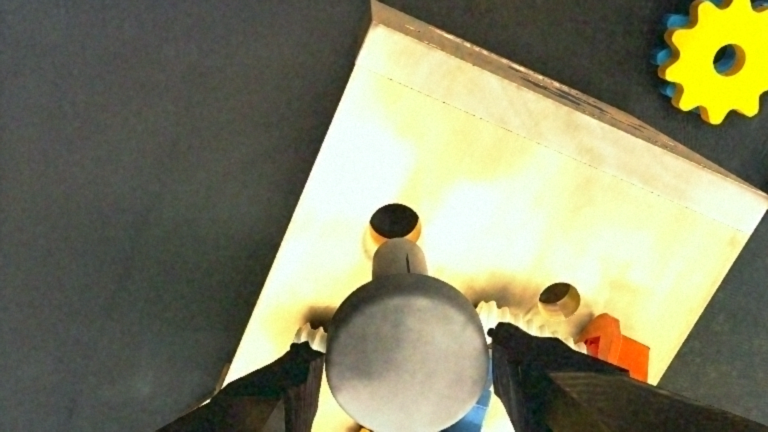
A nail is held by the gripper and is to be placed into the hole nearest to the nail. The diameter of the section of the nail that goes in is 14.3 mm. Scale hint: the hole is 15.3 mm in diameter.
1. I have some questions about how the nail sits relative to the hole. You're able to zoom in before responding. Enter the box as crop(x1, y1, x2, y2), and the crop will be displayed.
crop(300, 140, 550, 390)
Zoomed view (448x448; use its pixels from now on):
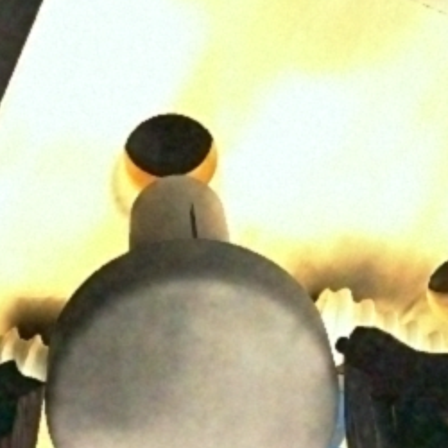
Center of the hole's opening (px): [170, 158]
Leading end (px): [177, 218]
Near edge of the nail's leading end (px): [173, 174]
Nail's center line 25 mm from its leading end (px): [183, 292]
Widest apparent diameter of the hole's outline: 96 px
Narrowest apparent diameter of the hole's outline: 89 px
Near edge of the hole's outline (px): [165, 113]
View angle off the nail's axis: 22°
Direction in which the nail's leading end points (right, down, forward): [-0.01, -0.32, 0.95]
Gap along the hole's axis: 19 mm
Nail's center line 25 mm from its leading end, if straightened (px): [184, 293]

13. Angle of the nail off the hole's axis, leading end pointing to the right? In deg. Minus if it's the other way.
0

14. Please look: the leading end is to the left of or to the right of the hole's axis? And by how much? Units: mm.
0 mm

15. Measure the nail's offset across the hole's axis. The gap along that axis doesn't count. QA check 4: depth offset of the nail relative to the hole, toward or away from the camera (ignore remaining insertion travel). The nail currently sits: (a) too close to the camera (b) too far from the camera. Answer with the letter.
b

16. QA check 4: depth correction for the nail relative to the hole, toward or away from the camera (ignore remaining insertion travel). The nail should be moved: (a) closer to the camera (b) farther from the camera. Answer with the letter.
a
